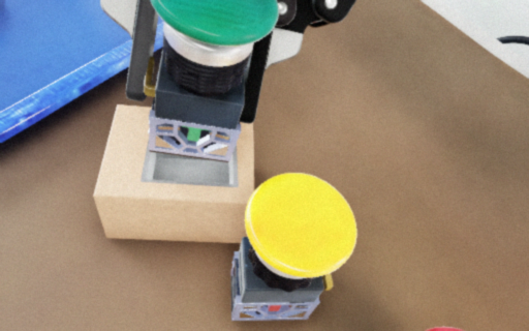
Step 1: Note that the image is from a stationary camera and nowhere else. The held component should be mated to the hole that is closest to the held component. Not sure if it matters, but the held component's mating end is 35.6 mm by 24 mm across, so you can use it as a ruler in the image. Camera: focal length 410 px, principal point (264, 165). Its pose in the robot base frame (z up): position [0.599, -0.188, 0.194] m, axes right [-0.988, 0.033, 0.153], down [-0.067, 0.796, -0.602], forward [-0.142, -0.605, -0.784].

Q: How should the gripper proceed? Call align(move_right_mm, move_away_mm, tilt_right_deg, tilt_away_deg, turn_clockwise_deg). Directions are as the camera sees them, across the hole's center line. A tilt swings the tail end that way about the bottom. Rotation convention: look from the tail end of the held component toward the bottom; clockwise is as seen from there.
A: align(0.6, -2.4, -6, 6, -1)
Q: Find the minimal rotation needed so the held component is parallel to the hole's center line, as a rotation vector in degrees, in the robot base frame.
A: [5, 6, 0]
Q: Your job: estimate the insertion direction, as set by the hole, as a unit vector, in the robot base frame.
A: [0.00, 0.00, -1.00]
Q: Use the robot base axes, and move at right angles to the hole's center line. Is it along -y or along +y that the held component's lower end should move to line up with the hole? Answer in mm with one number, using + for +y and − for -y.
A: +2.3
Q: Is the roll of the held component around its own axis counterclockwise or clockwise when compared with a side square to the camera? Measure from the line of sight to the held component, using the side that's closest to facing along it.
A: counterclockwise
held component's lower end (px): (191, 137)
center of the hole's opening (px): (192, 158)
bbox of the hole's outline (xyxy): [145, 133, 234, 184]
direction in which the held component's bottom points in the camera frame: [-0.26, 0.51, 0.82]
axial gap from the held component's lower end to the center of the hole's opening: 12.0 mm
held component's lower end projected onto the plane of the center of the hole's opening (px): (191, 154)
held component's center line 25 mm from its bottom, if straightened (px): (192, 97)
